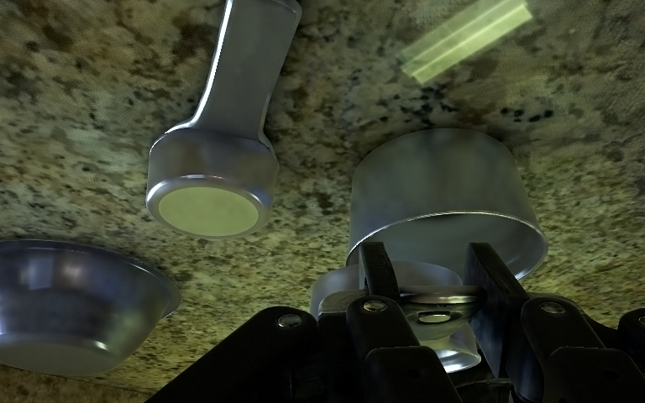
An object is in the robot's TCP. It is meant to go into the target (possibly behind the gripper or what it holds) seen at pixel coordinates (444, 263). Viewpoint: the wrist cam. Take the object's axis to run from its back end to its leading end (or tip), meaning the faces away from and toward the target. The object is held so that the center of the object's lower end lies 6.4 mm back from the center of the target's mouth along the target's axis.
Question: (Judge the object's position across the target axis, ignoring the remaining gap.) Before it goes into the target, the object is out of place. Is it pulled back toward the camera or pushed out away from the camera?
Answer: Pushed out
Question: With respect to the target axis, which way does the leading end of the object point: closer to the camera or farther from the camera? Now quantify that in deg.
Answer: Closer, 7°
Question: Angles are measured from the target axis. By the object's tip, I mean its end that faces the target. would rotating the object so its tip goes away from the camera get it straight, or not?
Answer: yes
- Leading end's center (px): x=385, y=284
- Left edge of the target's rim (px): x=349, y=272
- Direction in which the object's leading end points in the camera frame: [-0.01, -0.90, 0.44]
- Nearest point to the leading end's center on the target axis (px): x=446, y=277
